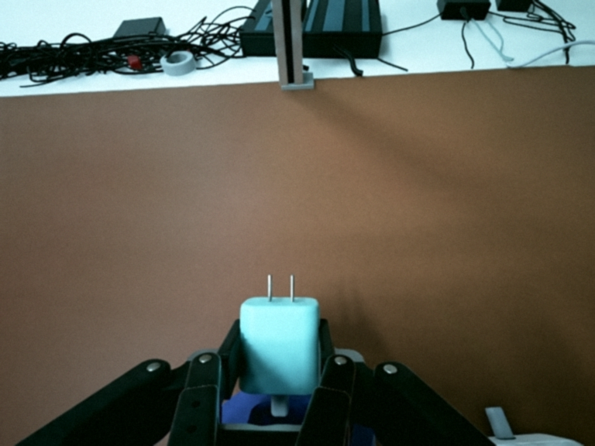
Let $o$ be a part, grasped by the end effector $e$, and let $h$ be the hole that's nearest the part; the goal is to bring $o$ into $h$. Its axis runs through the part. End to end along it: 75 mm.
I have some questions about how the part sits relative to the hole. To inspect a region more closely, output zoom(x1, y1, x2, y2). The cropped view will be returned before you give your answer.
zoom(100, 156, 390, 446)
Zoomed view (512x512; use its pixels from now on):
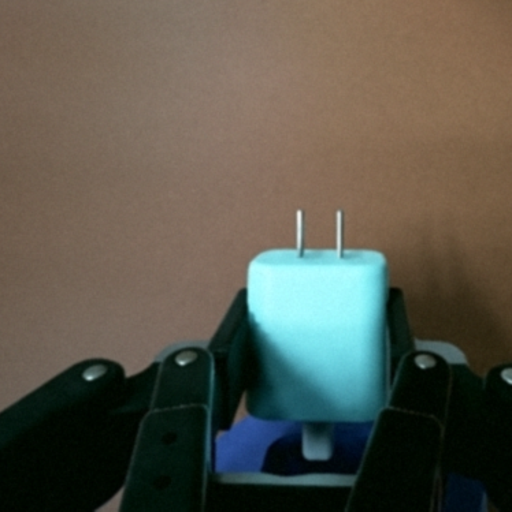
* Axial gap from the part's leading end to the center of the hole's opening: 0.5 mm
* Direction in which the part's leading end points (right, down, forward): [-0.01, 0.99, -0.11]
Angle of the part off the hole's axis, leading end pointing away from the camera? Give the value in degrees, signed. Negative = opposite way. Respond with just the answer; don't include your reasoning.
-2.6
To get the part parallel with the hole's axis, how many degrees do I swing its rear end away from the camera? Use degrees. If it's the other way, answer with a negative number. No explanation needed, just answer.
-2.6
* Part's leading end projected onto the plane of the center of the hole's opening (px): x=318, y=458
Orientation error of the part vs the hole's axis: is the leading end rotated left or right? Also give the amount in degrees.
4.3 degrees left
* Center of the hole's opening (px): x=335, y=460
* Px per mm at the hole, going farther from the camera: 2.2
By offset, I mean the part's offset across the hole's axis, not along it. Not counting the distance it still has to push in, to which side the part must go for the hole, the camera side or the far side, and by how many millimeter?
To the camera side, 1.9 mm.
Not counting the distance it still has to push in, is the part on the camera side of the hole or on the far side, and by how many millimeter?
On the far side, 1.9 mm.
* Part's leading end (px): x=318, y=457
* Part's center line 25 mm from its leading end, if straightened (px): x=313, y=373
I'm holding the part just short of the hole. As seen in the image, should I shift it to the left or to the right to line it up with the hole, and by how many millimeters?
To the right, 5.1 mm
